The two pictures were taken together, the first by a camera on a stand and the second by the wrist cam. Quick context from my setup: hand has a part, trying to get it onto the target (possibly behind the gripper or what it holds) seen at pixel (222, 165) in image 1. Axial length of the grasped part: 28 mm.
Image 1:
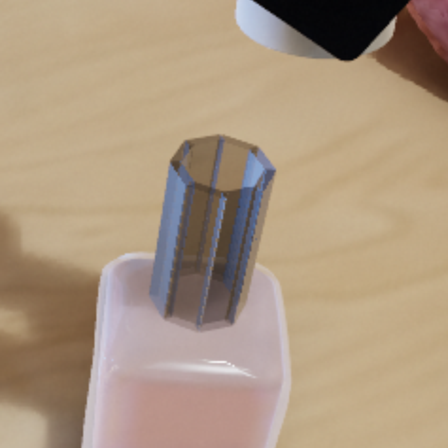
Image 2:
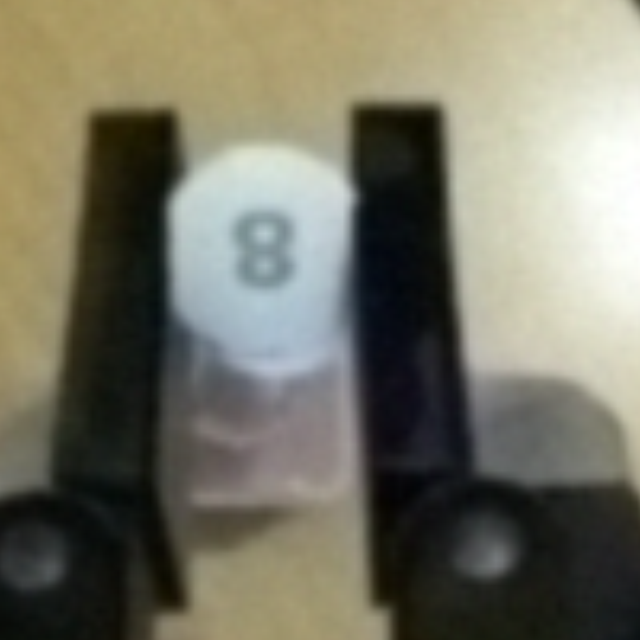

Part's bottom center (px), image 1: (313, 22)
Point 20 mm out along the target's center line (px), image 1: (246, 31)
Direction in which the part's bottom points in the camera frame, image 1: [0.00, 0.78, 0.62]
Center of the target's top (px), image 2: (239, 375)
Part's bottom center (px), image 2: (276, 282)
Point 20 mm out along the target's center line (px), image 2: (240, 359)
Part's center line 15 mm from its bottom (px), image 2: (270, 266)
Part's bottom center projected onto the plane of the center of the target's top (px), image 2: (270, 312)
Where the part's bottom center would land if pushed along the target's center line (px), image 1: (277, 187)

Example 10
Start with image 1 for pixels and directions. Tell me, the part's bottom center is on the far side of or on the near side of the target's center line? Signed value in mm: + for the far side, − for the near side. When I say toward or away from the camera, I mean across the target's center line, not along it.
-2

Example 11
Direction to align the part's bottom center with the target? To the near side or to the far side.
Far side

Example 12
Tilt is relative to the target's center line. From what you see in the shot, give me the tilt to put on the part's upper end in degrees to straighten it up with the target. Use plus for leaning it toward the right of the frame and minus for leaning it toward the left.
3°

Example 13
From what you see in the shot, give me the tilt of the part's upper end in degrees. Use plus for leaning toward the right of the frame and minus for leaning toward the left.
-3°

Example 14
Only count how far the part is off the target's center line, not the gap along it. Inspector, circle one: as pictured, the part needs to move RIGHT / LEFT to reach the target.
Left

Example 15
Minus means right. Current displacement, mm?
-7 mm

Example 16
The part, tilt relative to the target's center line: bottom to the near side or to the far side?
Near side

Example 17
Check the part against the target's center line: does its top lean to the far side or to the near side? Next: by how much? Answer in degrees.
3° to the far side

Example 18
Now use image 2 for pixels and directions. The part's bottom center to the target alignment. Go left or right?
Left

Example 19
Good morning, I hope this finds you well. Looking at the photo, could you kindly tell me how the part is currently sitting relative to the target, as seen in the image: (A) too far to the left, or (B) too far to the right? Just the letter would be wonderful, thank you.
B
